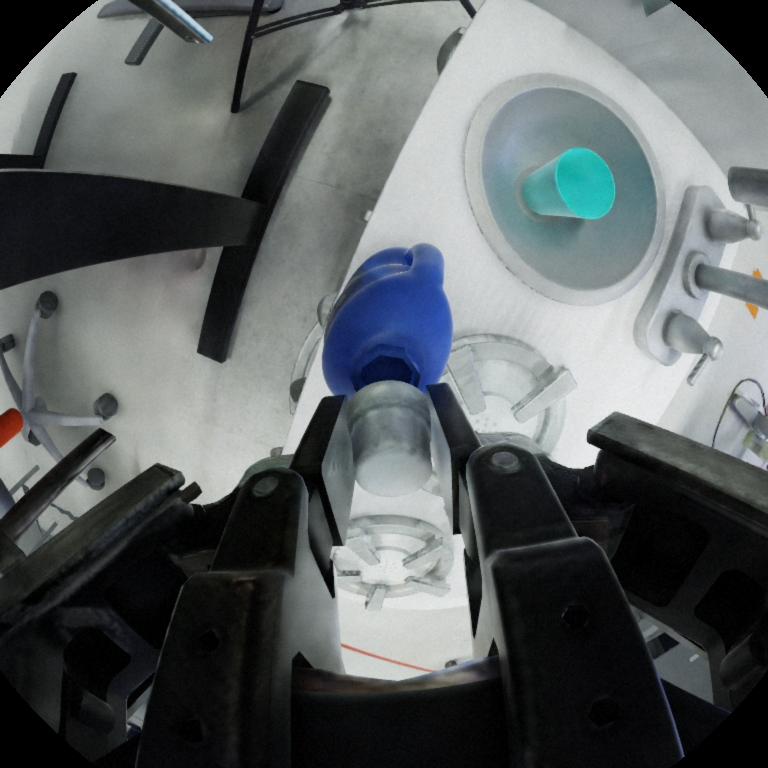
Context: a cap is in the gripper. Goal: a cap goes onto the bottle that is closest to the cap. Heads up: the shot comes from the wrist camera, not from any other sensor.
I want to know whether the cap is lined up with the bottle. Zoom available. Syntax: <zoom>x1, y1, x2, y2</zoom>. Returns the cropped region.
<zoom>270, 280, 480, 490</zoom>
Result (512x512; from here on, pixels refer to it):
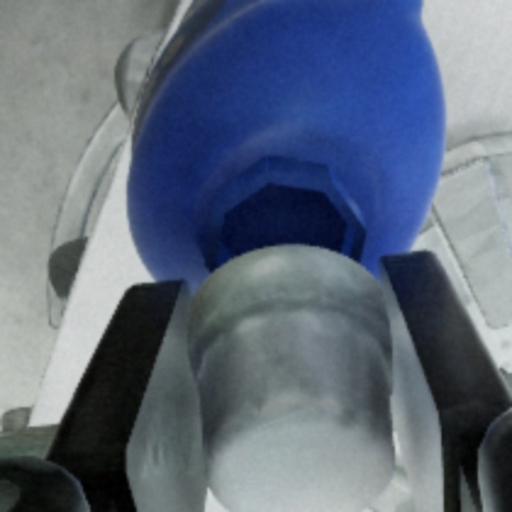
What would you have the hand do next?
Tilt the cap's rear end 10° towards the camera, pivoting on its leading end. Move the cap 9 mm towards the camera. Then guide it straight on.
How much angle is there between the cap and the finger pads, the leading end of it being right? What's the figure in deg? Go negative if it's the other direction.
-1
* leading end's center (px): (288, 326)
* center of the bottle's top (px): (285, 249)
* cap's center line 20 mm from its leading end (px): (299, 451)
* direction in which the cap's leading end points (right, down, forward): [-0.04, -0.56, 0.82]
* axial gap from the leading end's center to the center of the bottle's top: 3 mm
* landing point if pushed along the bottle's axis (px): (288, 314)
